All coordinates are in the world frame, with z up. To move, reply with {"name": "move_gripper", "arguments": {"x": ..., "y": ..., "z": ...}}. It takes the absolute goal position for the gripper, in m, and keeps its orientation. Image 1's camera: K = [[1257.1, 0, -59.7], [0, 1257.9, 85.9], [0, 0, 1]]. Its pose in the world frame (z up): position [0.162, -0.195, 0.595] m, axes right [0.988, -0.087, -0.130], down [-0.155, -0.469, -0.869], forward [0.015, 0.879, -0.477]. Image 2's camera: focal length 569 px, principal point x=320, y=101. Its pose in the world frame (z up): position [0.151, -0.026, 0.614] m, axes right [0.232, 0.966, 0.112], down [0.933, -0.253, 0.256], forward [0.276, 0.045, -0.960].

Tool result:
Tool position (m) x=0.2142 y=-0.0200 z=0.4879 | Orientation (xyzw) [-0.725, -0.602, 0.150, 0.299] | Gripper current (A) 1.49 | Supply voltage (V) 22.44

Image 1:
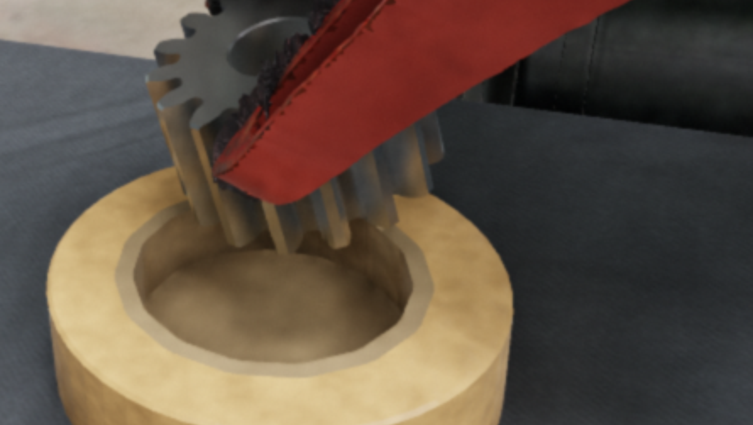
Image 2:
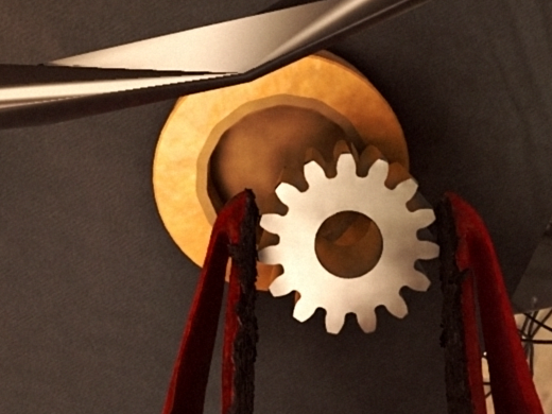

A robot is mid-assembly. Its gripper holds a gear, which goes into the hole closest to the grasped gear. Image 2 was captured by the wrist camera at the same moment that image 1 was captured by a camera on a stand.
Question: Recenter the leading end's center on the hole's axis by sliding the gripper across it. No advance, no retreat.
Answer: {"name": "move_gripper", "arguments": {"x": 0.2031, "y": -0.0331, "z": 0.4879}}
